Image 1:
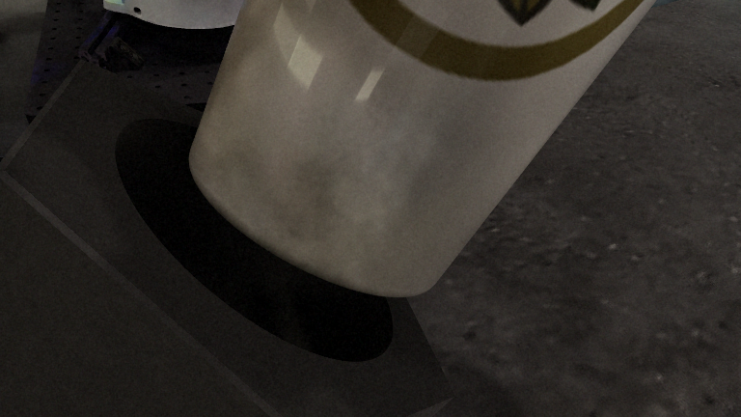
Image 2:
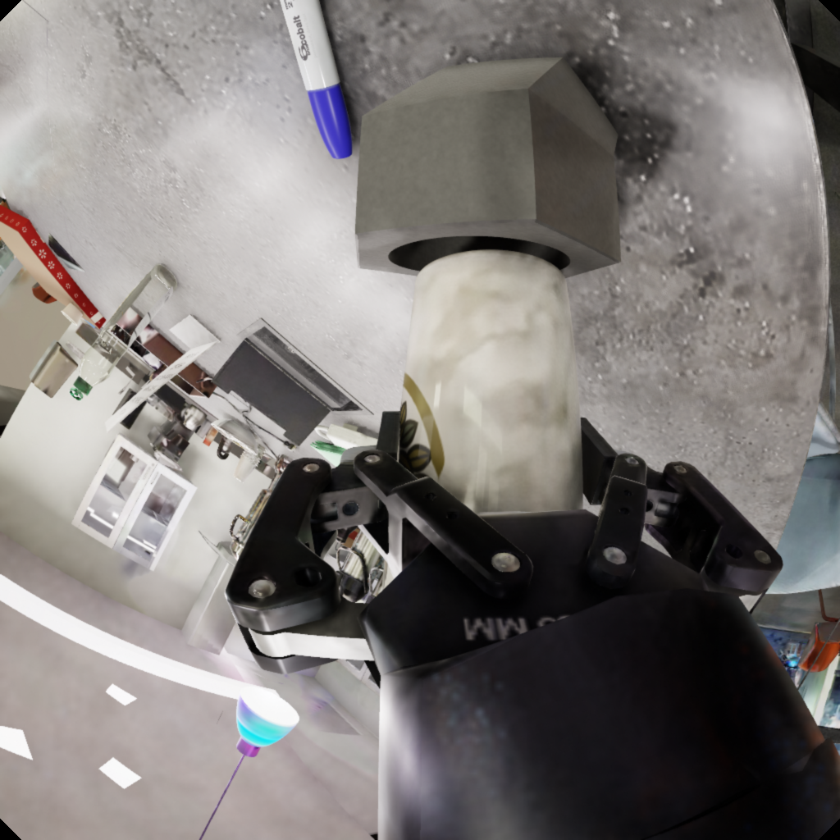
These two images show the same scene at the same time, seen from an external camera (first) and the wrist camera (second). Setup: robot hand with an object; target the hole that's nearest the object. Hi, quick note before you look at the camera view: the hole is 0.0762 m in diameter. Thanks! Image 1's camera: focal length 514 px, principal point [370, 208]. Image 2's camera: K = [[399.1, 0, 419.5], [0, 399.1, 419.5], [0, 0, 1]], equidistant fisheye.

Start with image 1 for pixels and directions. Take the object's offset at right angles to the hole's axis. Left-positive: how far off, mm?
-6.0 mm
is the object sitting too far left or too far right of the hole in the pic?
too far right
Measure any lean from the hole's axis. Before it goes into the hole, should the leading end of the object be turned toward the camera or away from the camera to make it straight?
toward
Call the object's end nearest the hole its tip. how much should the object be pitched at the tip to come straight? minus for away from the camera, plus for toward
+2°
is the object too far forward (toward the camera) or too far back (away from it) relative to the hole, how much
too far back, 6.6 mm
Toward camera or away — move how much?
6.6 mm toward the camera.
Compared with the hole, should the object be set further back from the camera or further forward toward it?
Further forward
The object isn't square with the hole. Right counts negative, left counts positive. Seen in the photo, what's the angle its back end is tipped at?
12°
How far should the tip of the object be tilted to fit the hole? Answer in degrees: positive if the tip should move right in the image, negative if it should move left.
-12°
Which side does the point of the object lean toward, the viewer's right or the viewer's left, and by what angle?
The viewer's right, 12°
